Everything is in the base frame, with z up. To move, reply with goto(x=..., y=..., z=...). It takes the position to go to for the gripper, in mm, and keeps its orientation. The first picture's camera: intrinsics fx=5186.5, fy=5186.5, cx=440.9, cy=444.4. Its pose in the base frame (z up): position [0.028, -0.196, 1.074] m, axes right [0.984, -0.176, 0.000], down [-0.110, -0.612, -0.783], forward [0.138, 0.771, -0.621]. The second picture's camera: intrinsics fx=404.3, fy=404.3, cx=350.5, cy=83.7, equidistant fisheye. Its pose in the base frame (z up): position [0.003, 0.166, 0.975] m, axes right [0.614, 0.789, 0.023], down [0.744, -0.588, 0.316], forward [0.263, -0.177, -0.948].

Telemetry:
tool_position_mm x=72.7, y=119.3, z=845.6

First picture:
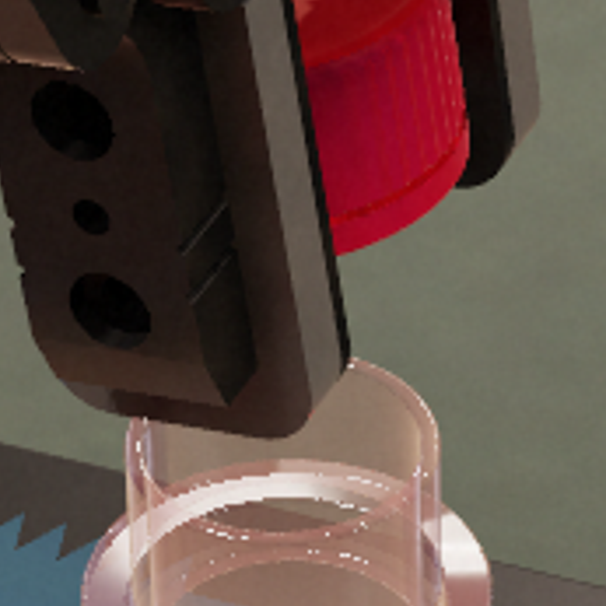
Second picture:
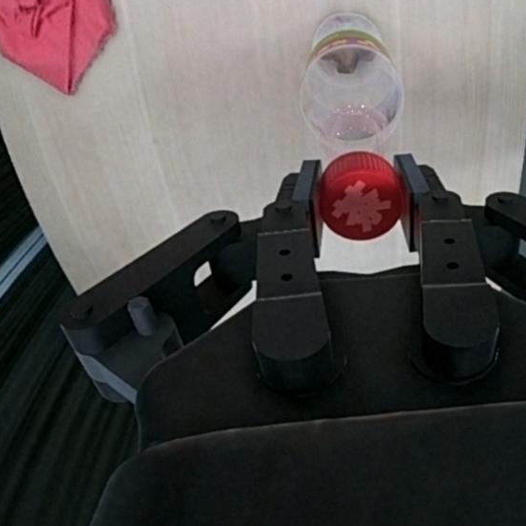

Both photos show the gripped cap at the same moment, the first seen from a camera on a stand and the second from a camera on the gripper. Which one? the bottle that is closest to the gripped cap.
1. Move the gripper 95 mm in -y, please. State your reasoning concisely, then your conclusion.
Now at x=72.7, y=119.3, z=845.6
Move by x=0.0, y=-95.0, z=0.0
x: 72.7 + 0.0 = 72.7
y: 119.3 - 95.0 = 24.3
z: 845.6 + 0.0 = 845.6
Final answer: goto(x=72.7, y=24.3, z=845.6)
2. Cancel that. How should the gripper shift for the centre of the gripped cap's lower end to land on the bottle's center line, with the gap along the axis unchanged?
goto(x=72.7, y=119.4, z=845.6)
